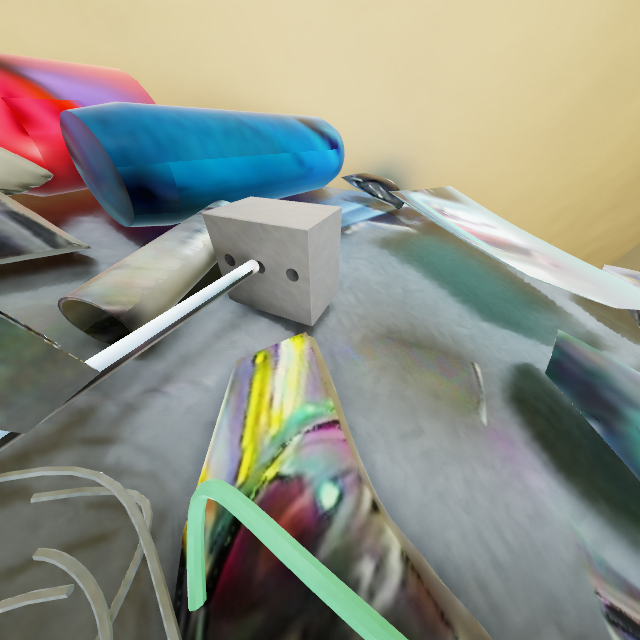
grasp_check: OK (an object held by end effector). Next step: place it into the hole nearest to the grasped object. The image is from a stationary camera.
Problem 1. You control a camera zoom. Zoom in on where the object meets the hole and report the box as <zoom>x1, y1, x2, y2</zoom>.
<zoom>190, 230, 290, 330</zoom>
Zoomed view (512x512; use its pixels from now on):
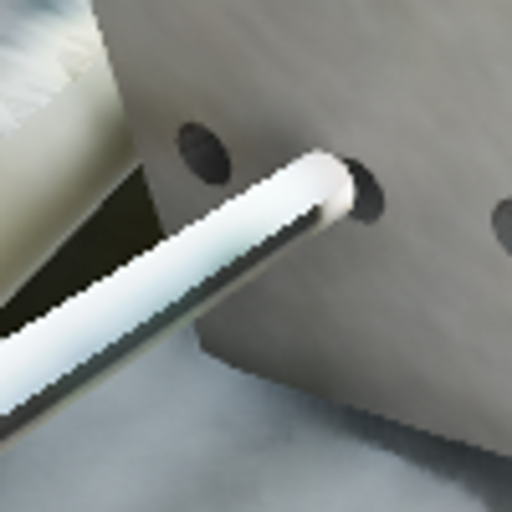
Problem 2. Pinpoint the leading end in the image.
[331, 181]
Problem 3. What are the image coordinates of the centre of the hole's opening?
[355, 190]
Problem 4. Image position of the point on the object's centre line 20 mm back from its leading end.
[217, 255]
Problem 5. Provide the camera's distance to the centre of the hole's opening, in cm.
14.7 cm
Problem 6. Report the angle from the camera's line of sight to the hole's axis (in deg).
48
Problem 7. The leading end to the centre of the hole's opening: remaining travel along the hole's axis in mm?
1.0 mm
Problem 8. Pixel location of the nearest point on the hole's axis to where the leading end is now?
[349, 194]
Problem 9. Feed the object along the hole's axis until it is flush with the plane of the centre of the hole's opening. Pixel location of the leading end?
[336, 177]
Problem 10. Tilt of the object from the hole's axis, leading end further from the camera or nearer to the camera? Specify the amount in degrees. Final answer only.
2° further
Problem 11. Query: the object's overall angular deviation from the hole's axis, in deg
2
